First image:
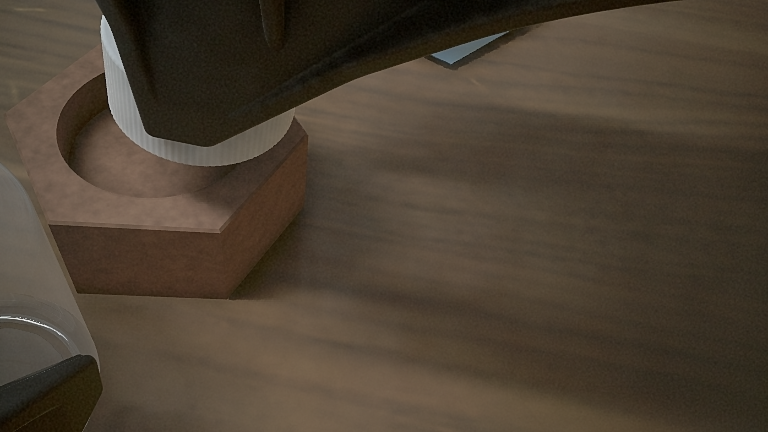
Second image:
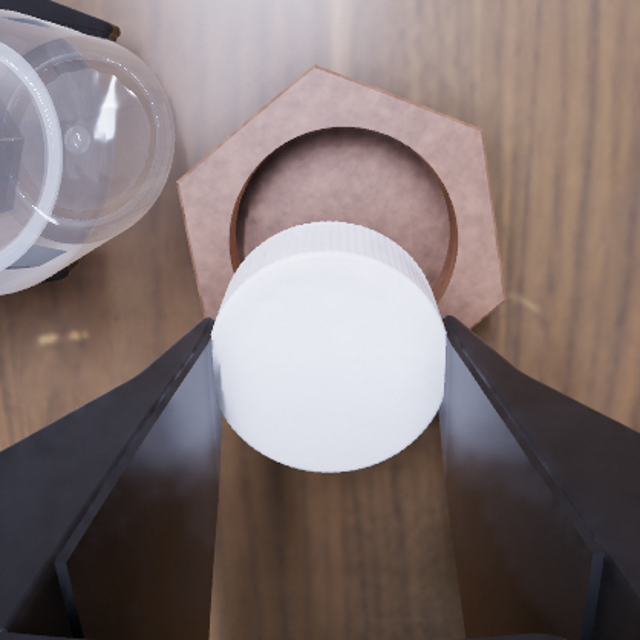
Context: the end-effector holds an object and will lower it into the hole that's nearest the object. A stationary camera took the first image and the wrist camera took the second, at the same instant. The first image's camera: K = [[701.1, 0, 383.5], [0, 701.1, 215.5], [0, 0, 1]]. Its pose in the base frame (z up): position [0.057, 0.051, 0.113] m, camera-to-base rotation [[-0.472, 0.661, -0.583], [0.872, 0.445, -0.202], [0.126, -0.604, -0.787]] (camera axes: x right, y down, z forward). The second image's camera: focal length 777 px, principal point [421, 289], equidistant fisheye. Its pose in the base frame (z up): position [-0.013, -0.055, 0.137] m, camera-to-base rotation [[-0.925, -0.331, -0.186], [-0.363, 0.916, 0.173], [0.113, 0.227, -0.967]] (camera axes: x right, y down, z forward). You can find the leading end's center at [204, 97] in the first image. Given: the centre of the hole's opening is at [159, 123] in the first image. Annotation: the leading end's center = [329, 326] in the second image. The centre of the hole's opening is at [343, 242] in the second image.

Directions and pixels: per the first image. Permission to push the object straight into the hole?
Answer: No. Swing the object's rear end 5° to the left and 2° further from the camera, pivoting on its leading end. Move the object 10.1 mm to the left and 7.4 mm further from the camera. Then guide it straight in.
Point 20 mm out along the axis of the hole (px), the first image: [146, 52]
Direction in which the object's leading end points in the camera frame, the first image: [-0.22, 0.58, 0.78]
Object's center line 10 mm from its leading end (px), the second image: [329, 349]
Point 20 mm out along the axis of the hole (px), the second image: [345, 263]
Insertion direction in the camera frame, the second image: [-0.11, -0.23, 0.97]
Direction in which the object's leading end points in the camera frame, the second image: [-0.11, -0.32, 0.94]
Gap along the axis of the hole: 13.6 mm
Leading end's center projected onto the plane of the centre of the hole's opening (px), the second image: [329, 306]
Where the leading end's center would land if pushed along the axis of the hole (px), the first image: [209, 142]

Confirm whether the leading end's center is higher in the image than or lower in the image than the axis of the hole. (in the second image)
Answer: Lower

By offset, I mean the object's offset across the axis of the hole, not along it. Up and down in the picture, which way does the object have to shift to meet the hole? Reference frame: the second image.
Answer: Up
